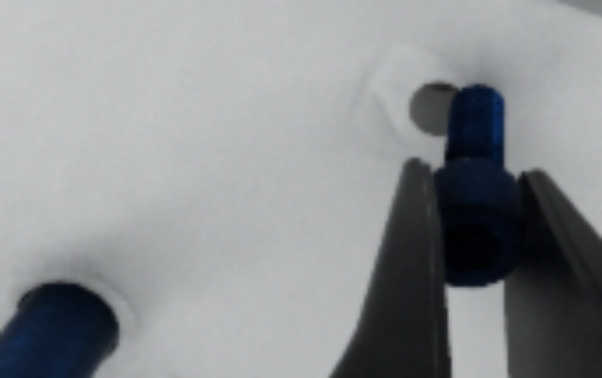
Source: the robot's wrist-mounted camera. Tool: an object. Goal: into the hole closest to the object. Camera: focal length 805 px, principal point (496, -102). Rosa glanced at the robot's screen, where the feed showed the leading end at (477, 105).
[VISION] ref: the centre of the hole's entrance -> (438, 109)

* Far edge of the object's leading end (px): (474, 129)

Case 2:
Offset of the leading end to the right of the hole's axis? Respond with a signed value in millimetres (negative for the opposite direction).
6

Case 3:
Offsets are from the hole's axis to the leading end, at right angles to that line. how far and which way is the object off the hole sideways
6 mm right

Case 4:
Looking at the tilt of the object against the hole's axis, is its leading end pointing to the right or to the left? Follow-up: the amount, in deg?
1° left
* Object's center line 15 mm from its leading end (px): (473, 171)
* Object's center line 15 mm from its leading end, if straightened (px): (473, 164)
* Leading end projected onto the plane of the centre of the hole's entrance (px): (478, 100)

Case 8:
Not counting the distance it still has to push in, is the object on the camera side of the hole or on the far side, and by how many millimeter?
On the camera side, 2 mm.

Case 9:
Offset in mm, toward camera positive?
2 mm

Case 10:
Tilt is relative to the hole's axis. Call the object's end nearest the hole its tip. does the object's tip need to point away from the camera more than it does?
yes

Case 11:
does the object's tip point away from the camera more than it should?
no
